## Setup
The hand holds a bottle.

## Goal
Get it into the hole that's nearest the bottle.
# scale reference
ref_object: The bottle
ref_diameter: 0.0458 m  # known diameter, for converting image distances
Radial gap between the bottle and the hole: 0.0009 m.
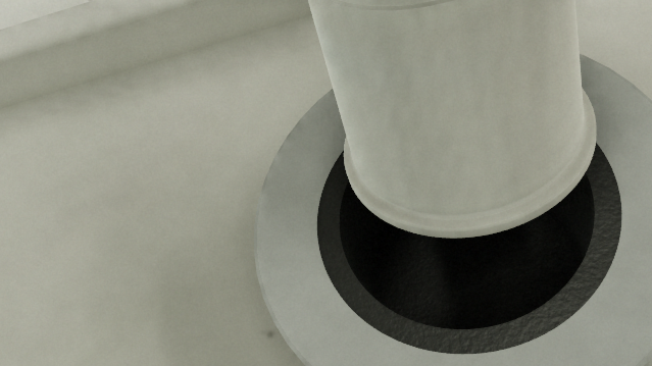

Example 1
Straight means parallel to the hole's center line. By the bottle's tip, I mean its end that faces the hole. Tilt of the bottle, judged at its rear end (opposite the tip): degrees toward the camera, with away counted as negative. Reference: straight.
-12°
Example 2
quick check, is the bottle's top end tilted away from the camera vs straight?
yes
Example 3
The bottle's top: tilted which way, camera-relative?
Away from the camera.
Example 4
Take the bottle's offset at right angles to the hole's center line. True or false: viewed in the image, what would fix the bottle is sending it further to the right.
False
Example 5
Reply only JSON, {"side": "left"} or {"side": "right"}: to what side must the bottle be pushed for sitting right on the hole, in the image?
{"side": "left"}
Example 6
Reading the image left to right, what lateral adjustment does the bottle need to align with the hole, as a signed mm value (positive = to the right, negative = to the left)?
-2.9 mm
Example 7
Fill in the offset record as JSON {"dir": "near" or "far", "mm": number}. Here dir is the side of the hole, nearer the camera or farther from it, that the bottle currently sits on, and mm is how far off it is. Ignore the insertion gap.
{"dir": "far", "mm": 10.2}
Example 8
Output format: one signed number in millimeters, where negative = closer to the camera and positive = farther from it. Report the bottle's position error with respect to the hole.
10.2
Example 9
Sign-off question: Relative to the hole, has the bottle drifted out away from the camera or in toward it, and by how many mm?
Out away from the camera, 10.2 mm
